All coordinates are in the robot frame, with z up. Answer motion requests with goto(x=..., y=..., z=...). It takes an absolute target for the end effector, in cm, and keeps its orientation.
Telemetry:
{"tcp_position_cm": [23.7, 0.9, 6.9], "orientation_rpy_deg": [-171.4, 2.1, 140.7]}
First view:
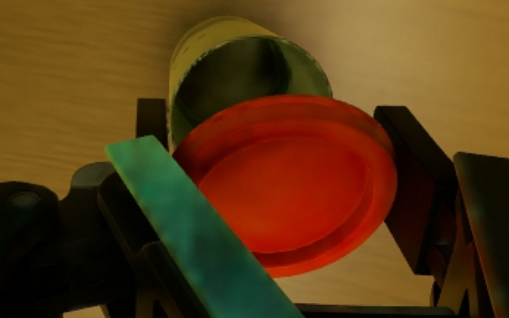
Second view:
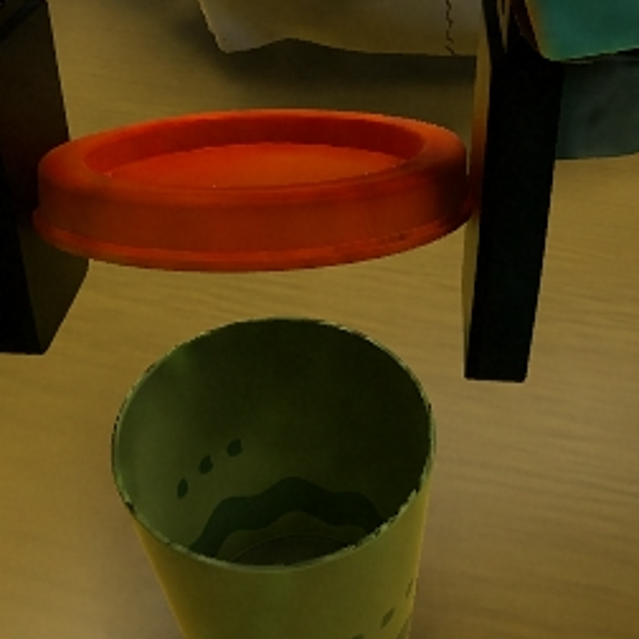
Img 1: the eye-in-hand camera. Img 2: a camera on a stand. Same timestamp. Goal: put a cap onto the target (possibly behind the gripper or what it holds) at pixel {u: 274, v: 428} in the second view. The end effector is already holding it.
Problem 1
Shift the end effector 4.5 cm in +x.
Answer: goto(x=28.2, y=0.9, z=6.9)
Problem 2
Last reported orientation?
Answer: [-171.4, 2.1, 140.7]
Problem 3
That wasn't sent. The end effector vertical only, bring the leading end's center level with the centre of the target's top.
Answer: goto(x=23.7, y=0.9, z=3.5)
